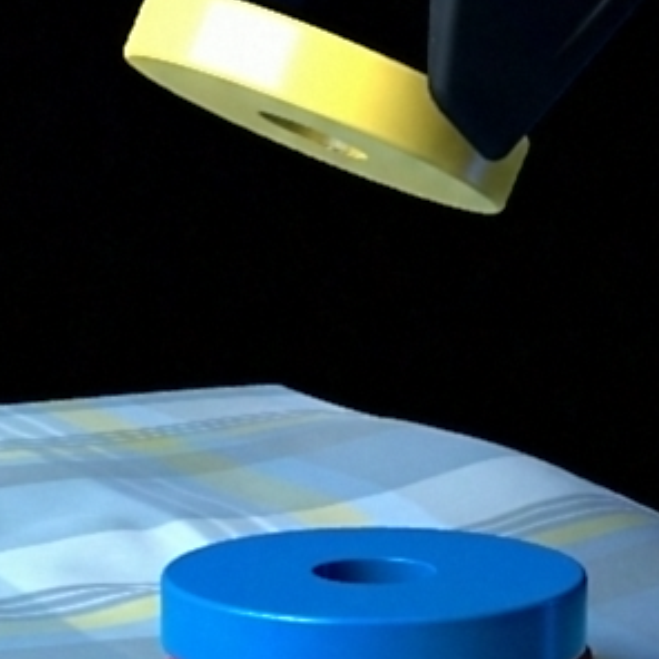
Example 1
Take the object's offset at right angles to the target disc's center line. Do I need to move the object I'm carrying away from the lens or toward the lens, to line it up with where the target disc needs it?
I need to move it toward the lens.

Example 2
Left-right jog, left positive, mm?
-6.6 mm

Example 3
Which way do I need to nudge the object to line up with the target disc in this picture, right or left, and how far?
Right, 6.6 mm

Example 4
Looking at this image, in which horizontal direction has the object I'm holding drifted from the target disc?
To the left.

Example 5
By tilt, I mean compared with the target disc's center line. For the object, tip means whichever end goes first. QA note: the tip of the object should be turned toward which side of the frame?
Right

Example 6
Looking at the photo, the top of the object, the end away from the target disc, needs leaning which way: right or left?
left

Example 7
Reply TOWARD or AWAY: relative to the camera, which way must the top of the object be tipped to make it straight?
TOWARD
